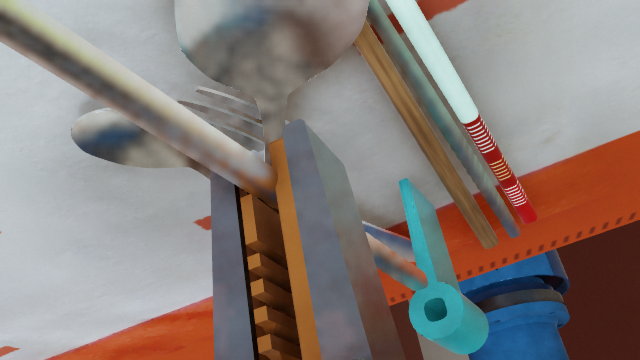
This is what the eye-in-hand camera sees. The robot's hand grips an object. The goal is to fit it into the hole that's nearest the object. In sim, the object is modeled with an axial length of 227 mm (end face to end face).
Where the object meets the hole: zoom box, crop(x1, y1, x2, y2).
crop(350, 230, 480, 360)
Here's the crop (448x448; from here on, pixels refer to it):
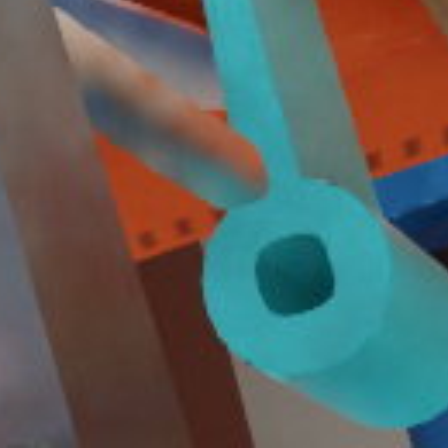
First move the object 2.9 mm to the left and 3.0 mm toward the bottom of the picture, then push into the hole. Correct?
Not yet. Tilt the object's tail end 6° to the left and 6° toward the top of the picture, pivoting on its leading end. Then make that move, and push it straight in.
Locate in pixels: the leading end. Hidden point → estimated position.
[238, 177]
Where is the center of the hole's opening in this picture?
[294, 274]
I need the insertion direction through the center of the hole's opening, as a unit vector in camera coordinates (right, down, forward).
[0.49, 0.39, 0.78]
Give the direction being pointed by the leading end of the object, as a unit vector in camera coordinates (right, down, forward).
[0.39, 0.31, 0.87]
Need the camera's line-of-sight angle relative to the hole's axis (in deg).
23
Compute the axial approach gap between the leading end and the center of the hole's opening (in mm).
21.6
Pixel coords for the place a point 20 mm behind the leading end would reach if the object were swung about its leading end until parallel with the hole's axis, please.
[145, 109]
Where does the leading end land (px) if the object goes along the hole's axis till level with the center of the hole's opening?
[321, 238]
